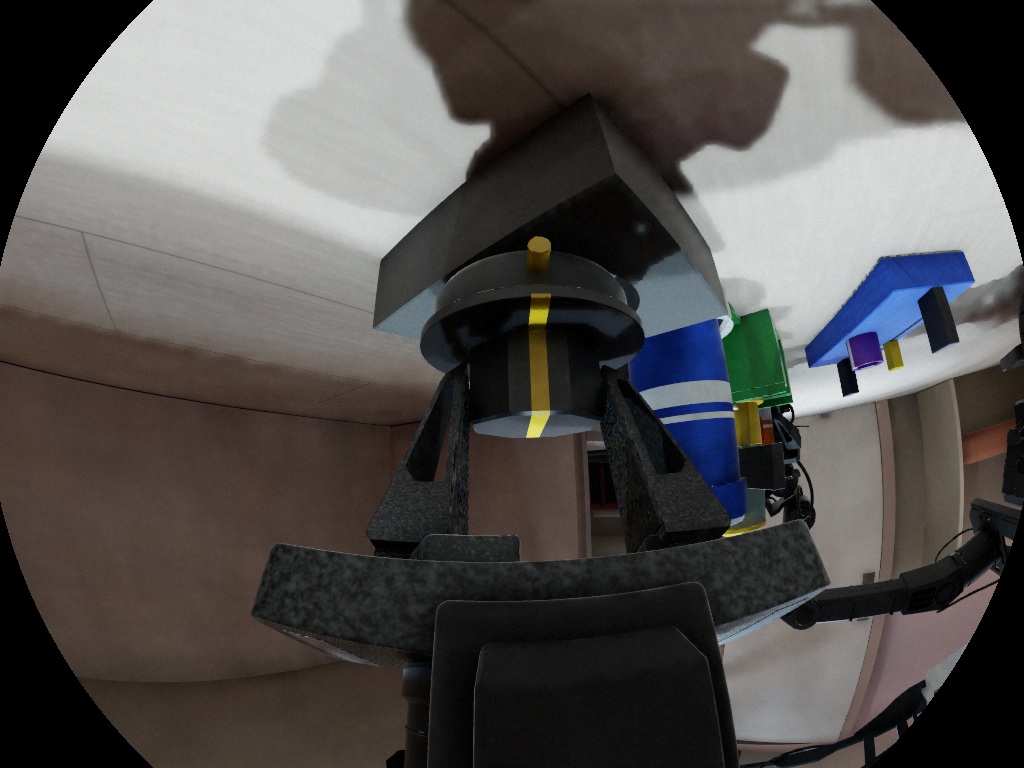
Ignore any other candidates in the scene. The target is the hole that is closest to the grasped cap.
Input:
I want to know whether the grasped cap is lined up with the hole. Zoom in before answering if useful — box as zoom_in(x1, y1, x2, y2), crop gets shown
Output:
zoom_in(240, 0, 730, 490)
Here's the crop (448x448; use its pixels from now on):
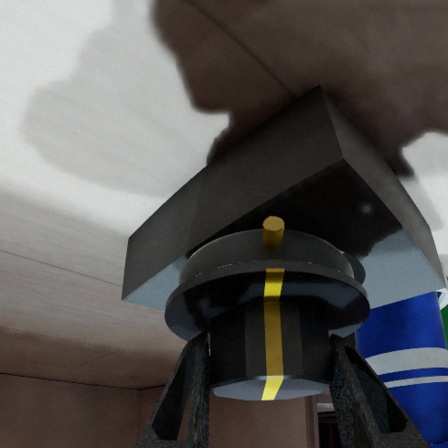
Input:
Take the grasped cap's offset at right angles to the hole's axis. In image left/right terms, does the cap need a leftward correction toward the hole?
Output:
No
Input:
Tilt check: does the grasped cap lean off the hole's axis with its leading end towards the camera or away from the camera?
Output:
Away
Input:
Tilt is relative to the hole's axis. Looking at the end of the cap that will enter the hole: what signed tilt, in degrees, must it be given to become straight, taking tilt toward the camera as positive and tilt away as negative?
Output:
4°
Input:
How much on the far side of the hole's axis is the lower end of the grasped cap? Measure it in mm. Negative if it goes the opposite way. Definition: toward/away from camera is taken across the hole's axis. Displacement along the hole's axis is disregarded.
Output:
-35
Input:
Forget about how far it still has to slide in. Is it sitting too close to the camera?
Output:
Yes
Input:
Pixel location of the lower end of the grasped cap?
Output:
(265, 278)
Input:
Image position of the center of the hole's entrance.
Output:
(287, 285)
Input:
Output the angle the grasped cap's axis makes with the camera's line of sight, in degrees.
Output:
60
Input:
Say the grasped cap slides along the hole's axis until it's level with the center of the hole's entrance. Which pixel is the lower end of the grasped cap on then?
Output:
(264, 253)
